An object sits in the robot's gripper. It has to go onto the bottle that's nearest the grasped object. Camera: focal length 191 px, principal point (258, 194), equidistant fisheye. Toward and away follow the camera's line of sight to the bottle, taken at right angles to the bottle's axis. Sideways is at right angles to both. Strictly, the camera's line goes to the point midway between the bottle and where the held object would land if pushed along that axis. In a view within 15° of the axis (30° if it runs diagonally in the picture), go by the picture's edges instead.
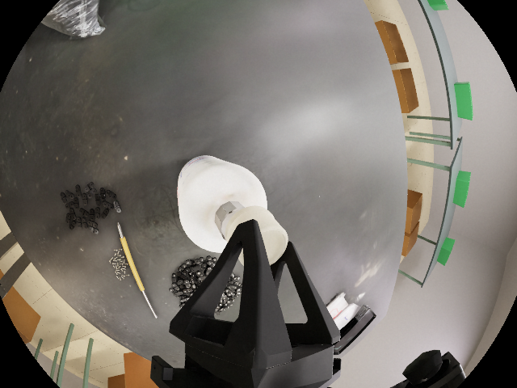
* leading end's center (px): (249, 229)
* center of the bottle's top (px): (238, 226)
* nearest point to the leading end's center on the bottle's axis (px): (245, 235)
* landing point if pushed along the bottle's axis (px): (242, 221)

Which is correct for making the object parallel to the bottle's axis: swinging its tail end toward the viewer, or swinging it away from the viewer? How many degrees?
toward, 8°

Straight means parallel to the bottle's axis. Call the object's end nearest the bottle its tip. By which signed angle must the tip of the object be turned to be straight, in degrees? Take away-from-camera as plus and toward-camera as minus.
+8°

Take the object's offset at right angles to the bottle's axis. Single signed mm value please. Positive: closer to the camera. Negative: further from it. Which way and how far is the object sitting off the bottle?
2

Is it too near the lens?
Yes
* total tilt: 9°
